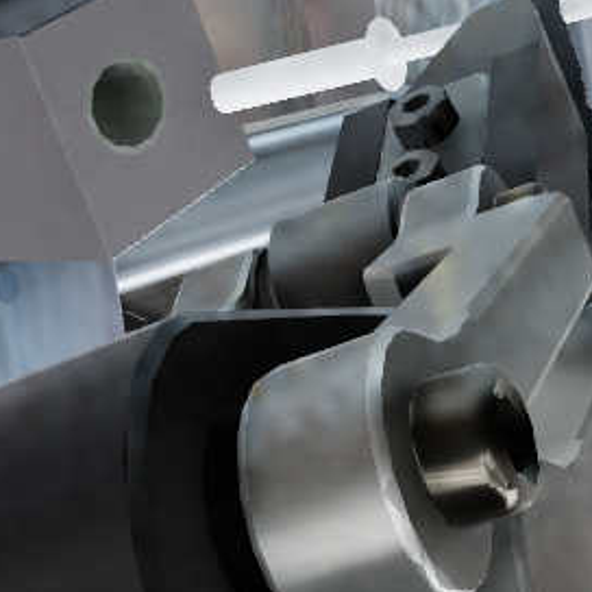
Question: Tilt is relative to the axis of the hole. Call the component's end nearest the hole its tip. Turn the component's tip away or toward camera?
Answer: away

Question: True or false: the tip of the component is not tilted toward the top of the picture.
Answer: True

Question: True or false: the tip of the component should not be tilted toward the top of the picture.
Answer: False

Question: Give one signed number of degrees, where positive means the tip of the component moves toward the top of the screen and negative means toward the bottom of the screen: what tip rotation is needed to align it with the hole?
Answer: 7

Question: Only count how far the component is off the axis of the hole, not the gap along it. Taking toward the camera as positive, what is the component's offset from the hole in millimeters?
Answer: -4 mm
